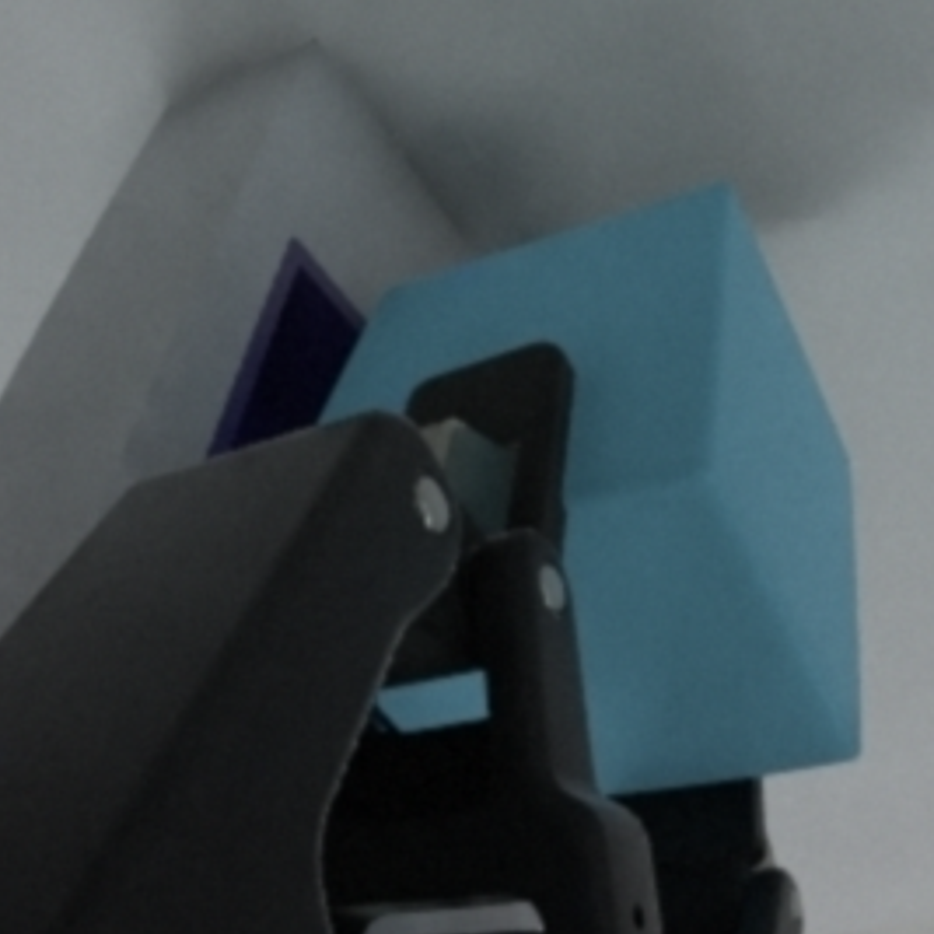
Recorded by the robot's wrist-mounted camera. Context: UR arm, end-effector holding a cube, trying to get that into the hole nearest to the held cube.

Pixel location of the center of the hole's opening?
(367, 538)

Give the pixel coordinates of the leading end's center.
(423, 545)

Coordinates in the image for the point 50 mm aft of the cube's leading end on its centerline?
(730, 481)

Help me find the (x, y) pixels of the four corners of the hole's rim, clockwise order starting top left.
(299, 262), (495, 484), (443, 798), (172, 613)

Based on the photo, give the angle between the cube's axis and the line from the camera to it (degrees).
58°

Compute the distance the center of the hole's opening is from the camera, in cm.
17.2 cm

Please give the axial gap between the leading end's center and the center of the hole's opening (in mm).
5 mm

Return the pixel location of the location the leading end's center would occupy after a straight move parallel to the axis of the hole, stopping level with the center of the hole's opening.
(399, 550)

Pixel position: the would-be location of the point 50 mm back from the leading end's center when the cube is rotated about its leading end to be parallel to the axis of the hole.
(729, 483)

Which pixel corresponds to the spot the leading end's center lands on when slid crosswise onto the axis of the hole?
(392, 533)

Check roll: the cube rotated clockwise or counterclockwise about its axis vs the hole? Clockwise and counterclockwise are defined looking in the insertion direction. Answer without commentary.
Clockwise

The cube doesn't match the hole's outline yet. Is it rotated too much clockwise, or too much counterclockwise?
It's rotated too much clockwise.

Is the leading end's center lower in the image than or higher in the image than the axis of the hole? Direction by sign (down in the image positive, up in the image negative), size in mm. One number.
+3

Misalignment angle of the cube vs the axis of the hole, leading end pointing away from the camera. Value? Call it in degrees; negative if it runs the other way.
-1

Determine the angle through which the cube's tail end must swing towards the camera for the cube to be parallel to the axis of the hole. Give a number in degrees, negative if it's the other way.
+1

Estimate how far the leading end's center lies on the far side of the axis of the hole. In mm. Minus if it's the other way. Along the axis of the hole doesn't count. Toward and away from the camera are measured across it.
+8
